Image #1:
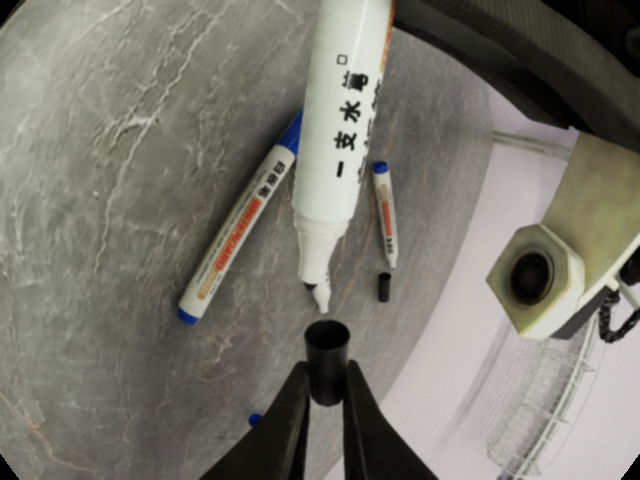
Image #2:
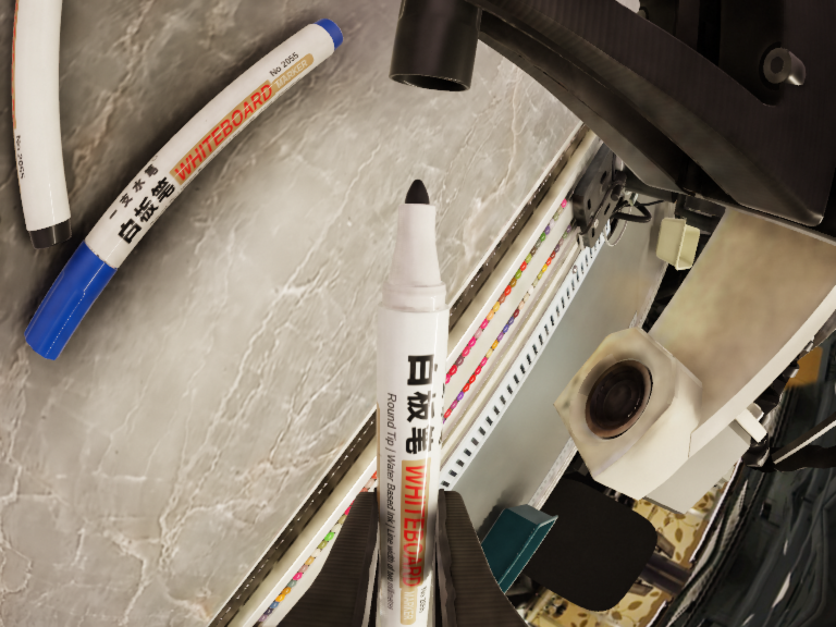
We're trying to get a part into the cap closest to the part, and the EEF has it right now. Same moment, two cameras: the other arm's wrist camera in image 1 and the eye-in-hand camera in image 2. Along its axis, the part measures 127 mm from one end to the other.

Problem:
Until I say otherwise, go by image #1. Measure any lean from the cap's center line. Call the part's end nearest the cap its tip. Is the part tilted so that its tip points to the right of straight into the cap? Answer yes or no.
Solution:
no
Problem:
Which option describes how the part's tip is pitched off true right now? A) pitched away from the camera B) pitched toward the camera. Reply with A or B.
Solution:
A
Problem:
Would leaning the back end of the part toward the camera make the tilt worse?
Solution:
Yes
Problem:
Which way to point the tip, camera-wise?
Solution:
Toward the camera.
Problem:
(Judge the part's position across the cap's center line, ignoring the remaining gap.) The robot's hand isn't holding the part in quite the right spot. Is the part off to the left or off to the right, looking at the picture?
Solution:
It's off to the left.
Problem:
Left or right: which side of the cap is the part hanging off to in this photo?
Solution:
left
